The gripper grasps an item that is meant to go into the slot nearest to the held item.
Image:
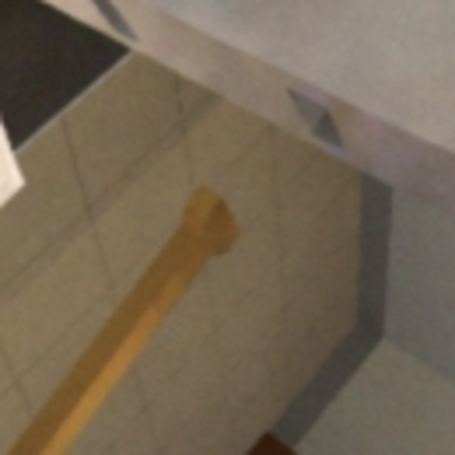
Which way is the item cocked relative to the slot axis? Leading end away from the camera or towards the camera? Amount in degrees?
3.8° away
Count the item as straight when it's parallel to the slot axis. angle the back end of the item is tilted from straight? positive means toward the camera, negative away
+3.8°
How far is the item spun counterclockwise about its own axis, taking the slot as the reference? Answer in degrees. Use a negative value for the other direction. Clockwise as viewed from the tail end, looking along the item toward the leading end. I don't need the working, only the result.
-1.1
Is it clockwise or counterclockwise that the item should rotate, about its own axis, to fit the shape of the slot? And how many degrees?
1.1° counterclockwise
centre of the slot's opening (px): [318, 120]
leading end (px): [222, 208]
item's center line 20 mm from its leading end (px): [118, 348]
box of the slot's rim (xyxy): [284, 85, 349, 154]
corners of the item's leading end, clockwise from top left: [201, 183], [221, 195], [242, 231], [223, 219]
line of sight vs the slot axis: 74.8°
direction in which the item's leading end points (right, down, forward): [0.61, -0.75, 0.24]
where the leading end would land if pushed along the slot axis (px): [296, 104]
